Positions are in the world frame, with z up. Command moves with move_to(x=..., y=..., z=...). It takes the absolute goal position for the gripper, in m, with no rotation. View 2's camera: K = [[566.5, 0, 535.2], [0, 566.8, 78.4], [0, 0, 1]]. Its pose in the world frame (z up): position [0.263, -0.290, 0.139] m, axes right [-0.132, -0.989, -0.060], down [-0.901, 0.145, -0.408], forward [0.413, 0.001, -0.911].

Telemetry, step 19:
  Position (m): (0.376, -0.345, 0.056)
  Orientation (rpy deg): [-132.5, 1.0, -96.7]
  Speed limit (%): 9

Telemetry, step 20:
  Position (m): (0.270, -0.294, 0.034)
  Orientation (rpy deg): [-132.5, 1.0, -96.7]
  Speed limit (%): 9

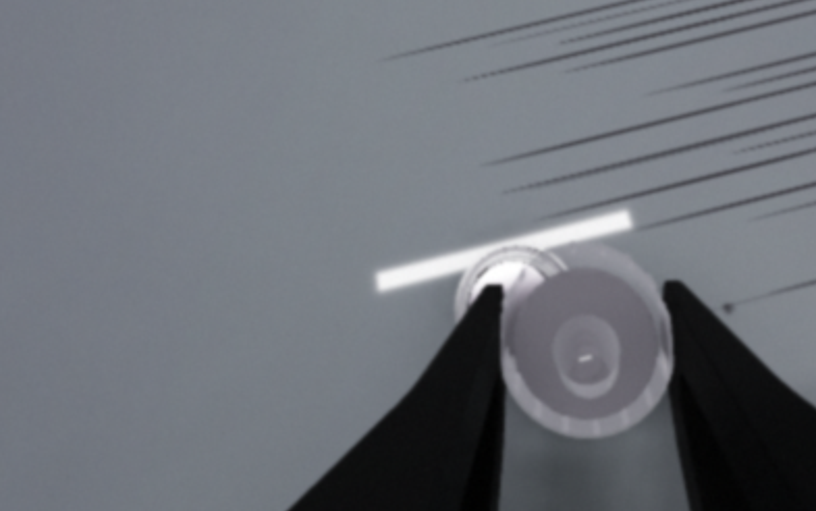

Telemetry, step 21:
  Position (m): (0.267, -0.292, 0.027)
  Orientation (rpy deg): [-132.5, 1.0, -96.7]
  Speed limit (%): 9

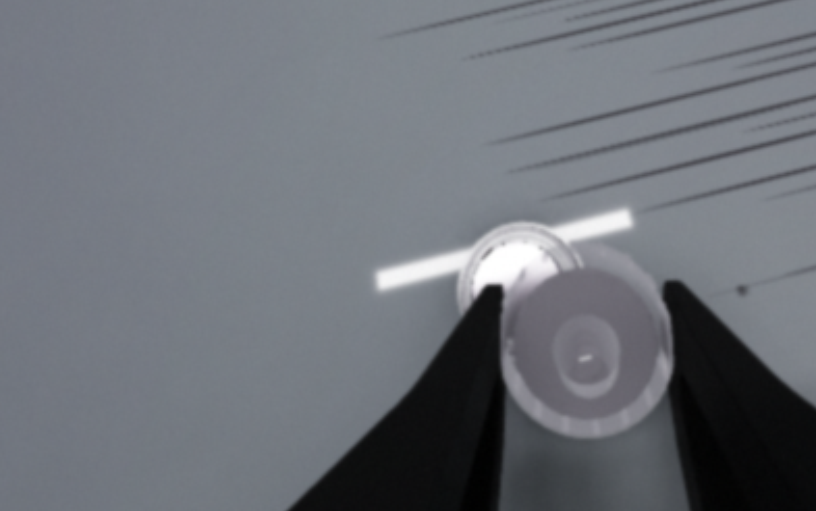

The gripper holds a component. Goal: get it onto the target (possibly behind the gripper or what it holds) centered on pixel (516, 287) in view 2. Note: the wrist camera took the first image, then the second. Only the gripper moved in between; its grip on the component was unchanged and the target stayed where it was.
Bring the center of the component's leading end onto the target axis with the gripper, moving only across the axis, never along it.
move_to(x=0.276, y=-0.279, z=0.027)
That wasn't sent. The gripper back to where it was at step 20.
move_to(x=0.270, y=-0.294, z=0.034)
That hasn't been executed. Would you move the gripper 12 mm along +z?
move_to(x=0.267, y=-0.292, z=0.039)
